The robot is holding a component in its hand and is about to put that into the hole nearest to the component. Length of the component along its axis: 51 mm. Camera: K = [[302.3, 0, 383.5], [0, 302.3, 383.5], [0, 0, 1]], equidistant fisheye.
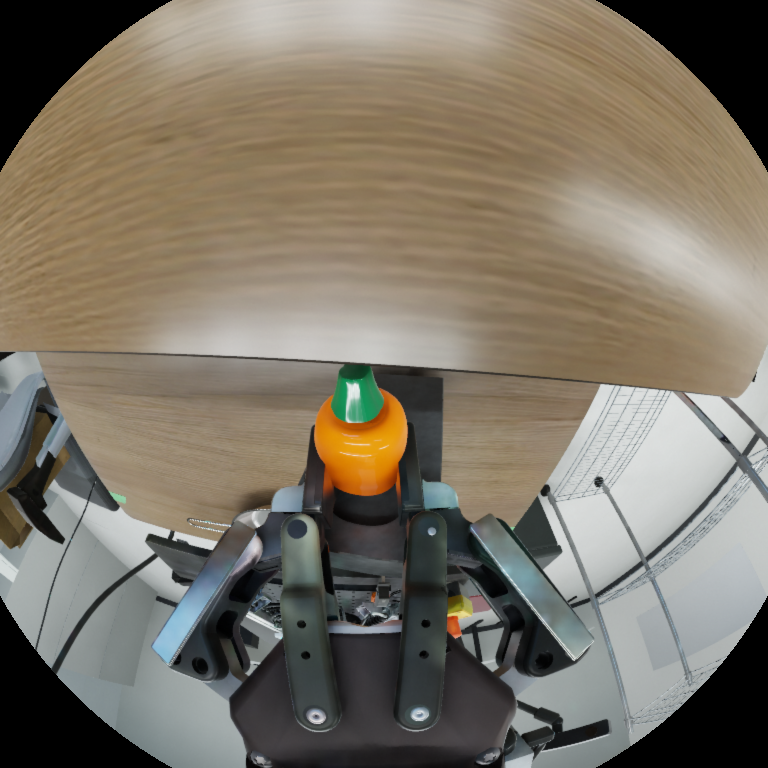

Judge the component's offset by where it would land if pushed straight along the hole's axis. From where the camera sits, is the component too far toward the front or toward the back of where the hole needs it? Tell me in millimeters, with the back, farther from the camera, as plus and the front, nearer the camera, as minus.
+3 mm
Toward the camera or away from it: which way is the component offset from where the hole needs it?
Away
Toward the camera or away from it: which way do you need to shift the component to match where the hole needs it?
Toward
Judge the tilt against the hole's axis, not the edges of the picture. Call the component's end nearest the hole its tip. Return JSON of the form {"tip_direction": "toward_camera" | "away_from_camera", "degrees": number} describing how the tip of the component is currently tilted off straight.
{"tip_direction": "away_from_camera", "degrees": 12}
